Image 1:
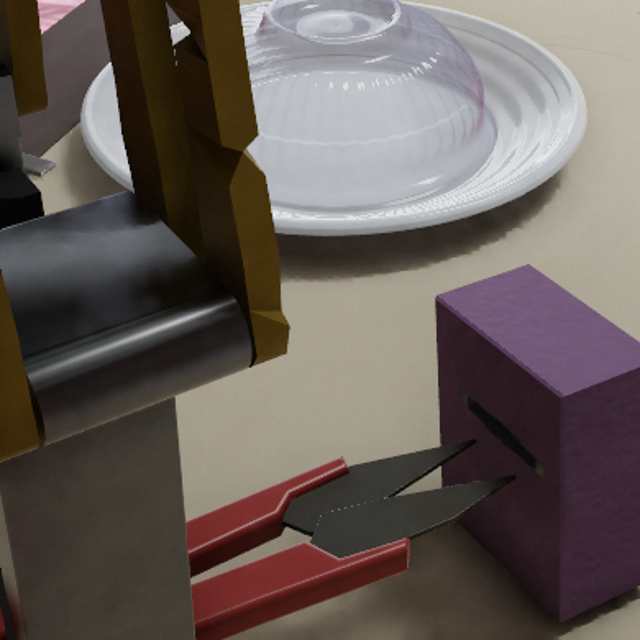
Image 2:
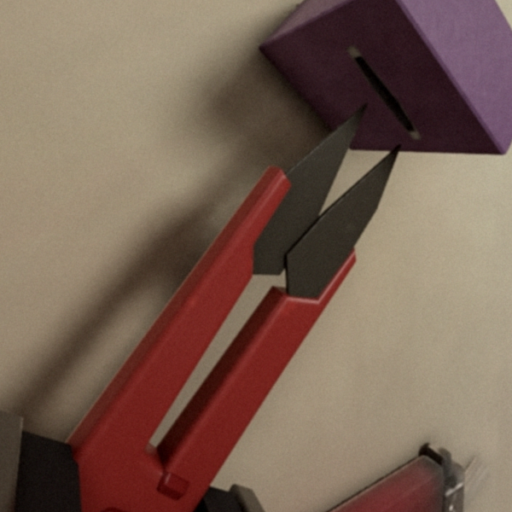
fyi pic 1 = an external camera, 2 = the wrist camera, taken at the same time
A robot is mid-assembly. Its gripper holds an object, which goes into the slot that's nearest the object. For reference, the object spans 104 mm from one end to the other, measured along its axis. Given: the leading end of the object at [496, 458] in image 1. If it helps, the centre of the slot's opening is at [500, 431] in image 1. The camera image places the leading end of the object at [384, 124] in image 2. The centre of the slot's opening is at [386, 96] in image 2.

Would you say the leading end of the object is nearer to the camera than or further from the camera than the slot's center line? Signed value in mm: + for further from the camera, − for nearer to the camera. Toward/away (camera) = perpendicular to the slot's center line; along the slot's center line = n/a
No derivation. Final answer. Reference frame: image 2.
3
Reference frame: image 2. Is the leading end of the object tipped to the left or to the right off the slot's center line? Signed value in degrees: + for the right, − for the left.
1
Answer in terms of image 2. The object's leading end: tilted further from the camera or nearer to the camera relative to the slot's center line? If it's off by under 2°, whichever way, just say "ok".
ok
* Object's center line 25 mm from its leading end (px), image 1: [363, 510]
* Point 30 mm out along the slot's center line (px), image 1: [344, 493]
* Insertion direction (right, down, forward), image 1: [0.83, -0.27, 0.49]
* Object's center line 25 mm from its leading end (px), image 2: [313, 227]
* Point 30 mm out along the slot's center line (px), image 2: [298, 222]
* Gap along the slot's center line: 4 mm
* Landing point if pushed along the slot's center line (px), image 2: [392, 111]
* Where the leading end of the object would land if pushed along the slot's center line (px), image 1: [514, 451]
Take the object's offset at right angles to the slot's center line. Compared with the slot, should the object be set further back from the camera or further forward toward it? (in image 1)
Further back
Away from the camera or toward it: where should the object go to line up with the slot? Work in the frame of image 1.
Away from it
